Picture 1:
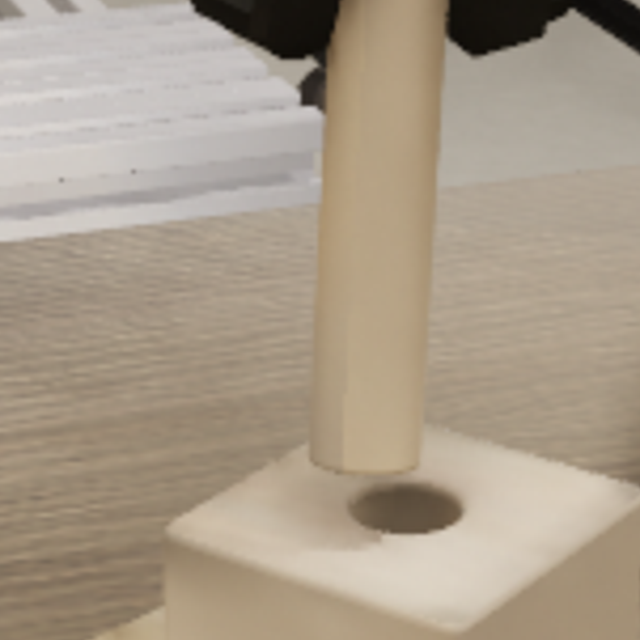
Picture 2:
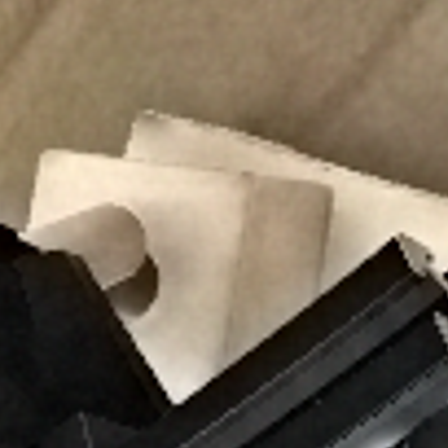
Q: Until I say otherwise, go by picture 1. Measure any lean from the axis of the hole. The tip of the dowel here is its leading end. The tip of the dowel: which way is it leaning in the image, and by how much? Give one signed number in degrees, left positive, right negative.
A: 2°

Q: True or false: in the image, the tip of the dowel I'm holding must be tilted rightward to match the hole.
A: True

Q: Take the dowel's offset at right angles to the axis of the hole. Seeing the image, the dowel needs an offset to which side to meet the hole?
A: The right

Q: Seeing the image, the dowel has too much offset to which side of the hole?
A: The left

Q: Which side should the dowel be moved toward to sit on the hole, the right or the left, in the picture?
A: right

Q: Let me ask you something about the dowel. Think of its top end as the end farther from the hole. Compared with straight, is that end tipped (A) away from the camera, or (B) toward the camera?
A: A

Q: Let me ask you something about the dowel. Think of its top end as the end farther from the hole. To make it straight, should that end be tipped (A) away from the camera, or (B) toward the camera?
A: B

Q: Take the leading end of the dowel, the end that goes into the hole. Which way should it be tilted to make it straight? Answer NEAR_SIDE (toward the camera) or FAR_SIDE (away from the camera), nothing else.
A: FAR_SIDE

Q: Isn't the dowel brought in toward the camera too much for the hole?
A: Yes

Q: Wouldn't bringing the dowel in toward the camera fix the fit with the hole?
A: No
